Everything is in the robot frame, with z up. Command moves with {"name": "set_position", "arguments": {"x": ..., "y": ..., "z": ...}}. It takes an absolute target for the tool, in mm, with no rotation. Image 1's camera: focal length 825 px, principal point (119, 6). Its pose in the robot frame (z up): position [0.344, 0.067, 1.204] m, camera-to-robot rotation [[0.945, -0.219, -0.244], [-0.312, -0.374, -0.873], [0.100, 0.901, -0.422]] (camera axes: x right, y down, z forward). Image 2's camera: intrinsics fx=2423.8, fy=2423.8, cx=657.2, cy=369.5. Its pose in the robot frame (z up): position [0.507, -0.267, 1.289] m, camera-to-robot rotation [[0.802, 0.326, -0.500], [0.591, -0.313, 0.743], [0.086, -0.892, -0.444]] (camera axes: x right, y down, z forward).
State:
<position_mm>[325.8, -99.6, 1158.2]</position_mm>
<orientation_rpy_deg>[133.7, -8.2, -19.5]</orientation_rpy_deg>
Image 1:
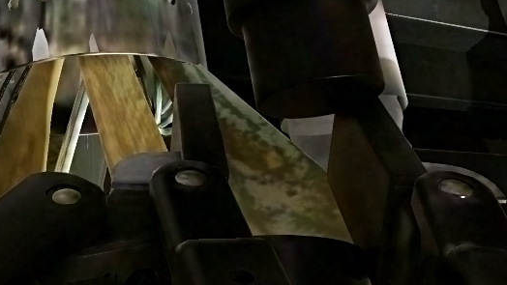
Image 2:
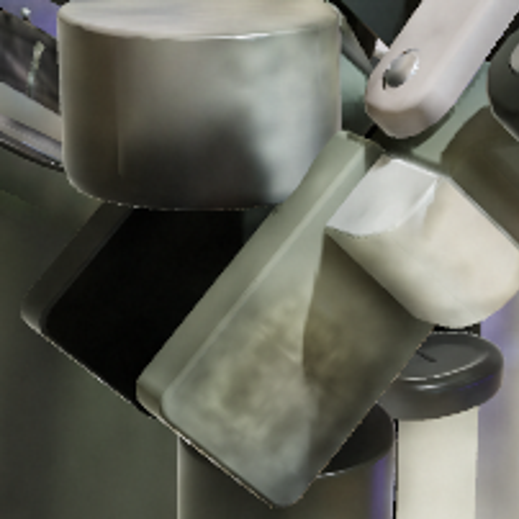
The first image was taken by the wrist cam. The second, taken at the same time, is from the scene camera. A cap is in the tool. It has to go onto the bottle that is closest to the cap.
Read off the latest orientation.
[133.7, -8.2, -19.5]
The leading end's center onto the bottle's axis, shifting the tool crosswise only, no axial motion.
{"name": "set_position", "arguments": {"x": 338.3, "y": -98.6, "z": 1158.2}}
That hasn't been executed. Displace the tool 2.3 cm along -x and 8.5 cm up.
{"name": "set_position", "arguments": {"x": 302.8, "y": -99.6, "z": 1243.2}}
